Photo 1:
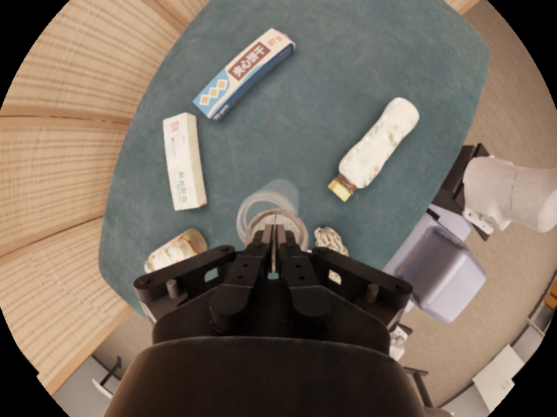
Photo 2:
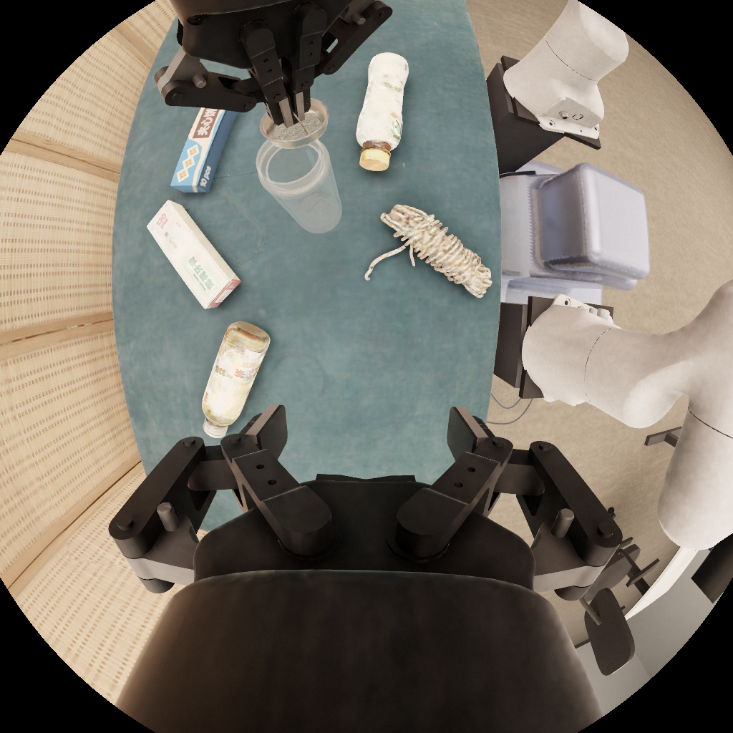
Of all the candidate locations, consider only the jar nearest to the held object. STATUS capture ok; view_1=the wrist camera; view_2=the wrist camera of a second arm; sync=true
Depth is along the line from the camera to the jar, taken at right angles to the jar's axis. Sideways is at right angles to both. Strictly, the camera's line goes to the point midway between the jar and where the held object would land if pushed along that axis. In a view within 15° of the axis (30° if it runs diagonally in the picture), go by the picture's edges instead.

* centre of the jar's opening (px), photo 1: (263, 227)
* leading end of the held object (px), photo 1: (276, 237)
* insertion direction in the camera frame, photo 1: [0.10, -0.22, 0.97]
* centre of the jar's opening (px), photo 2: (287, 155)
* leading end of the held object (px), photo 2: (297, 130)
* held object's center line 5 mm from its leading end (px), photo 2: (296, 126)
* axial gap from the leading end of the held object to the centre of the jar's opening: 27 mm
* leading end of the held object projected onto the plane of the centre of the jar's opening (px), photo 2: (303, 145)
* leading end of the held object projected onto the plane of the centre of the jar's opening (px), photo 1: (279, 227)
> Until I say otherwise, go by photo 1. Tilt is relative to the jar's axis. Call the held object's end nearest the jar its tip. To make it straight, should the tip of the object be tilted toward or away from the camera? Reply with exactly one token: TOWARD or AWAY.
TOWARD
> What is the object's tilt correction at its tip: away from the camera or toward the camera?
The tip needs 11° toward the camera.
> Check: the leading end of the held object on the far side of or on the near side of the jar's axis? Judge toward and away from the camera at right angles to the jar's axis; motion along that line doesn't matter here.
near side
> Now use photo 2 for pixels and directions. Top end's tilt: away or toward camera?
away
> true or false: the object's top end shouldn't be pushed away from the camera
true
